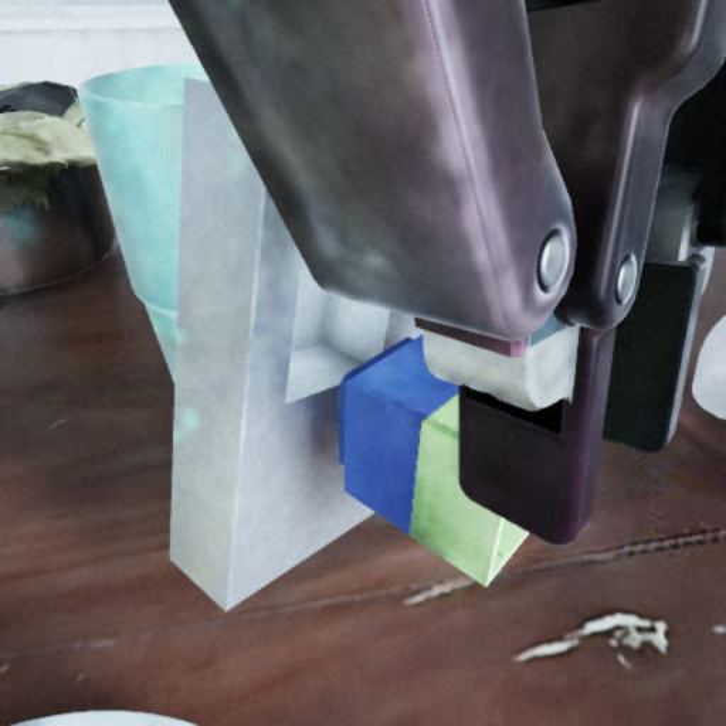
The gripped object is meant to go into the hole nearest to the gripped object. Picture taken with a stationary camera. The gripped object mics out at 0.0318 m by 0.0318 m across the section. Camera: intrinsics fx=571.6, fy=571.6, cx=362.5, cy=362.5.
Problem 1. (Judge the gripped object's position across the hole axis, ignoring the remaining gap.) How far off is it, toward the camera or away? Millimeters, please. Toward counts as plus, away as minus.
-12.8 mm
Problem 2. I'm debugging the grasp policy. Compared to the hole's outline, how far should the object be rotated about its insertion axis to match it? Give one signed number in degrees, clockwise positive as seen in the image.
12°
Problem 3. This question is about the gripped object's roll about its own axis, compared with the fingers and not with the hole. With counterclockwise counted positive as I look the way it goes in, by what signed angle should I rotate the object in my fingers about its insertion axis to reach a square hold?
-2°
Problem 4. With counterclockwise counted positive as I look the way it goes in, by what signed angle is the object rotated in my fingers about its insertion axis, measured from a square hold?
2°
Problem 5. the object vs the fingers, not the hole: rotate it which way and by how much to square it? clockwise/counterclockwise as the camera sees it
clockwise, 2°
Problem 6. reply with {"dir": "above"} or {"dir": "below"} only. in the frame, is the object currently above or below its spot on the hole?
{"dir": "below"}
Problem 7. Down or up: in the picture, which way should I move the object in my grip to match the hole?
up
